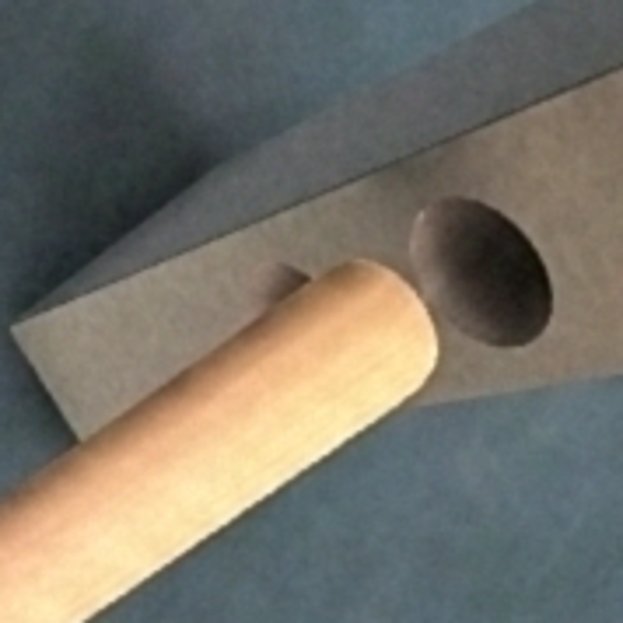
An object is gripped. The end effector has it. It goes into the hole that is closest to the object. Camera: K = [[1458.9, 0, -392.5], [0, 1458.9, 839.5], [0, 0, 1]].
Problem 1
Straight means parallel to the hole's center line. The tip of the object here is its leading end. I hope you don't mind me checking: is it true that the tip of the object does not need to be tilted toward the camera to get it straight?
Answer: Yes
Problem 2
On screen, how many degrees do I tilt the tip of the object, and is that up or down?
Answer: 2.2°, up
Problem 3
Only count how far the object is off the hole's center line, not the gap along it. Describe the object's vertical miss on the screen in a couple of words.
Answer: Too far up
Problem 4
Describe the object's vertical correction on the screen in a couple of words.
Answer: Move it down
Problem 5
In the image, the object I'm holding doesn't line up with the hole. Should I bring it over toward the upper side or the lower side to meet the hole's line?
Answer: lower
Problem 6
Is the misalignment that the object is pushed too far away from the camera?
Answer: No
